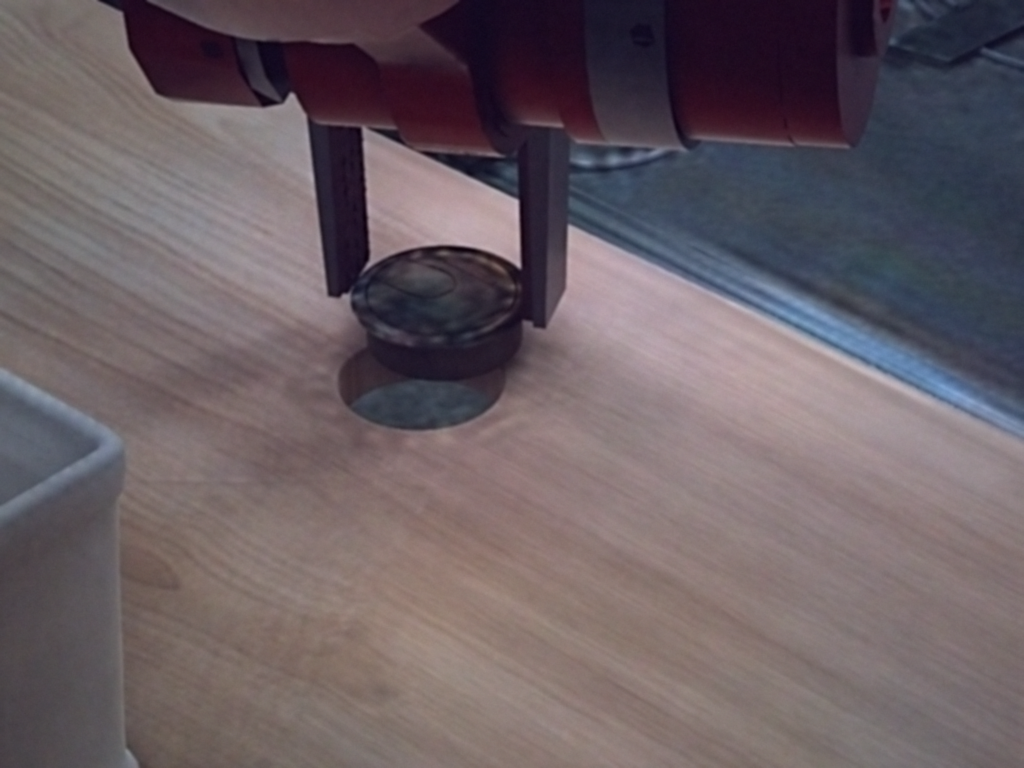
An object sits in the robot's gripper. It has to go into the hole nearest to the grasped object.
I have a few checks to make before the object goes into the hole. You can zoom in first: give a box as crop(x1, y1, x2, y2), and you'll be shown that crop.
crop(300, 220, 650, 570)
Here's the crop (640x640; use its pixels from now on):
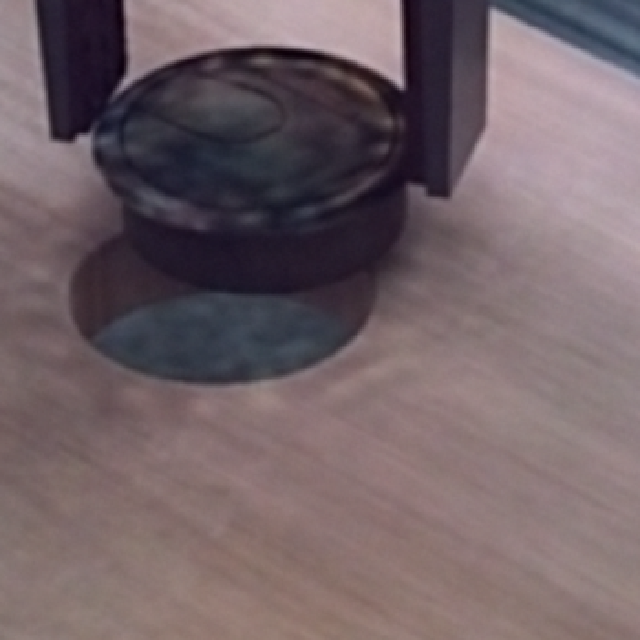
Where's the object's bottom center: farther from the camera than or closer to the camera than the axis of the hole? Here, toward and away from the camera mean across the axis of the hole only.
Farther
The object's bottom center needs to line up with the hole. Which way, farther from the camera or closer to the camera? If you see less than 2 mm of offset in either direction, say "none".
Closer
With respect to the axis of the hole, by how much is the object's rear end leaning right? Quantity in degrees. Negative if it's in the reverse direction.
-1
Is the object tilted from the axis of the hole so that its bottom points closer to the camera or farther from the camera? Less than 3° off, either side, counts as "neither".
neither
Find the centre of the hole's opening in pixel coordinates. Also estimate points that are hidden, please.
(221, 293)
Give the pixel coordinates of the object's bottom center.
(264, 214)
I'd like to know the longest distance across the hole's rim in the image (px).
302 px
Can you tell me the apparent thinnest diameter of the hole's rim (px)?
174 px
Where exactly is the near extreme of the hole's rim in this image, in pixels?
(223, 383)
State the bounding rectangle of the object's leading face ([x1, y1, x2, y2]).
[122, 134, 407, 296]
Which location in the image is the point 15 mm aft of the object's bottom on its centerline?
(261, 129)
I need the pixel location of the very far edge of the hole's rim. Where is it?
(219, 206)
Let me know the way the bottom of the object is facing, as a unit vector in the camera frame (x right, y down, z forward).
[0.02, 0.82, 0.58]
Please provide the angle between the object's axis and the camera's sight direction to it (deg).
56°
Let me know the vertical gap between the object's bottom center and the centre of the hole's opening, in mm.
3 mm
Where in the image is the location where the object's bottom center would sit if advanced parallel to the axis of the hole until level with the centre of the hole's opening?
(265, 232)
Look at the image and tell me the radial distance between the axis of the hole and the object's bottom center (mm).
17 mm
